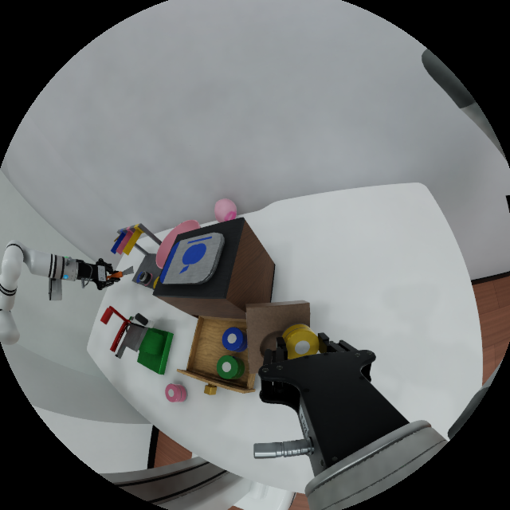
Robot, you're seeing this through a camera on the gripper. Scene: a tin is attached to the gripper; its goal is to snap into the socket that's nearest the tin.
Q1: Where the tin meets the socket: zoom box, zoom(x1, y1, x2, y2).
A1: zoom(230, 270, 350, 390)
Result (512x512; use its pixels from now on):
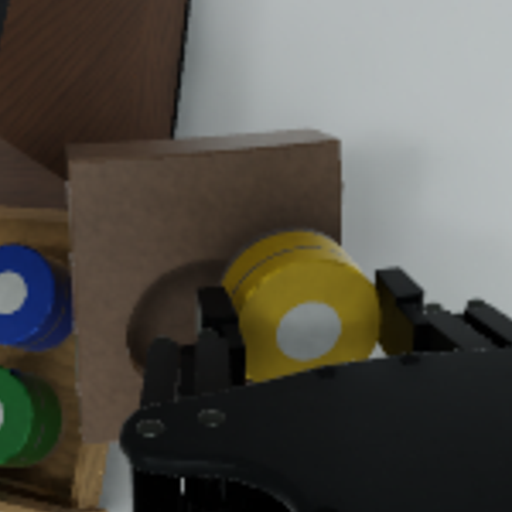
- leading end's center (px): x=286, y=290
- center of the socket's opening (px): x=206, y=333
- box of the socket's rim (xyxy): [126, 260, 282, 401]
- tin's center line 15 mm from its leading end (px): x=298, y=312
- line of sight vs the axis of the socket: 26°
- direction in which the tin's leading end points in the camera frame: [0.01, 0.05, 1.00]
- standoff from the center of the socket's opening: 3.9 mm
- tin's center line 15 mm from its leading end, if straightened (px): x=303, y=309
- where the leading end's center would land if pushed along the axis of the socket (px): x=281, y=286
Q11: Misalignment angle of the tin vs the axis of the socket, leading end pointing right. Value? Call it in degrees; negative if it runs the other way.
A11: 5
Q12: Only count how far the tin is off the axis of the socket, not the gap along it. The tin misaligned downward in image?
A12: No
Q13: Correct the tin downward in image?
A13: Yes
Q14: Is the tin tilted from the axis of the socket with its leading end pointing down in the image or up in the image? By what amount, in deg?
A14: 3° up
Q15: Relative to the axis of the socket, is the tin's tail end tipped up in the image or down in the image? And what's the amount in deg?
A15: 3° down
